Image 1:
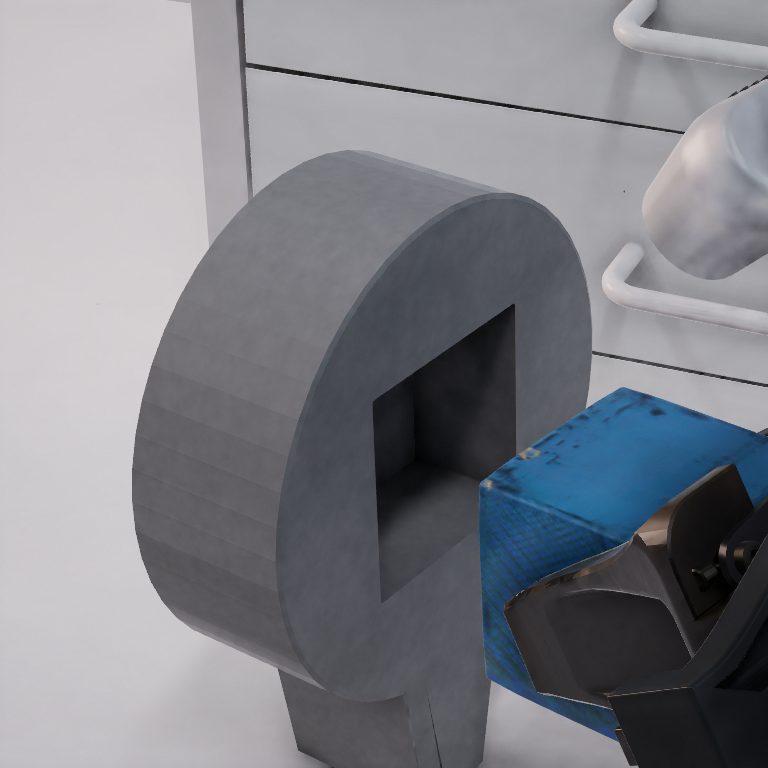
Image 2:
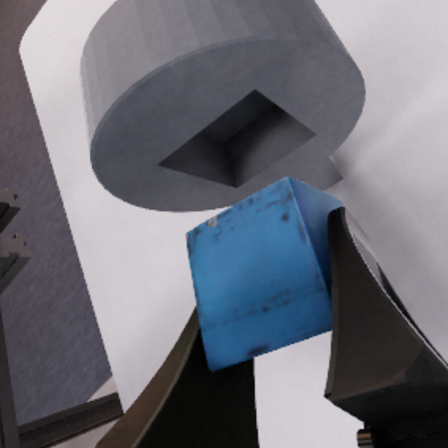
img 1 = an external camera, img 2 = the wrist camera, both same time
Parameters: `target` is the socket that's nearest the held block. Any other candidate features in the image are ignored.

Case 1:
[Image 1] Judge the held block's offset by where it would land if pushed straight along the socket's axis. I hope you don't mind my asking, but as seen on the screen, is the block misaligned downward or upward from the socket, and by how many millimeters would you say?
Downward, 8 mm
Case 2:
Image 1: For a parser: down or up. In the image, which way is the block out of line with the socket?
down
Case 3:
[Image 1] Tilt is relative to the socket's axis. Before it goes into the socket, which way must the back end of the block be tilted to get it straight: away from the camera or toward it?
The back end must be tilted 4° away from the camera.
